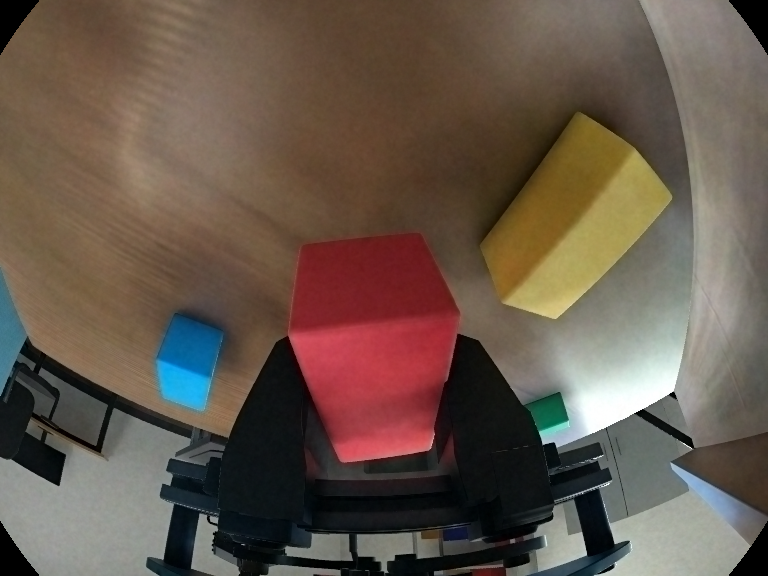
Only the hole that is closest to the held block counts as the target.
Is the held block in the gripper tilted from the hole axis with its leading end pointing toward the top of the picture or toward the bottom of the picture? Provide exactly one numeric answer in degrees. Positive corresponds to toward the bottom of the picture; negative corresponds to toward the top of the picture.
8
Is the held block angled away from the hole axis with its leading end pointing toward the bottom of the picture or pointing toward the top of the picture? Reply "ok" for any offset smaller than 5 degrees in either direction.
Down
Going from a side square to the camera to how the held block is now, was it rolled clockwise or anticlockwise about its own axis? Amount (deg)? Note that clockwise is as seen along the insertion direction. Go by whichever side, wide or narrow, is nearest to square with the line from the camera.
3 degrees anticlockwise
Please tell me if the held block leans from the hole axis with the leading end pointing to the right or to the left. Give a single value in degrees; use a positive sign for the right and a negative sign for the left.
1
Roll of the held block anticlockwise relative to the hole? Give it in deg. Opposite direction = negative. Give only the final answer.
6
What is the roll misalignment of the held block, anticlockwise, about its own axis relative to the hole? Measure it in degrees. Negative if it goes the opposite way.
6
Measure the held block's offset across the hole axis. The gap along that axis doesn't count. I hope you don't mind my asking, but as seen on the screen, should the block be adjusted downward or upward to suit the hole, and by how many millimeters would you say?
Upward, 0.7 mm
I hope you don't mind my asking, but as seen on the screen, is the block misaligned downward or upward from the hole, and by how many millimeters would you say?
Downward, 0.7 mm
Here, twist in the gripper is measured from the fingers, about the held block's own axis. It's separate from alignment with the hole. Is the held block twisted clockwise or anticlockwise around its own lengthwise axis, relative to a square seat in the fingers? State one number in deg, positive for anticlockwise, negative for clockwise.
6
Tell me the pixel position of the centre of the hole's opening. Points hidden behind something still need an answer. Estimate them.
[399, 437]
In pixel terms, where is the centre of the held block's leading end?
[379, 419]
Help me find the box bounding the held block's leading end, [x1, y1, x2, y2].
[334, 378, 431, 464]
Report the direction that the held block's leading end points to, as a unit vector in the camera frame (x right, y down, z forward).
[0.03, 0.78, 0.63]
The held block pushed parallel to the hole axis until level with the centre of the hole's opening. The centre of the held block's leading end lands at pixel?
[381, 439]
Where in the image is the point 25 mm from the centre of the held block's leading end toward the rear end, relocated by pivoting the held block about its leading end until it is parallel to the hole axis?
[377, 390]
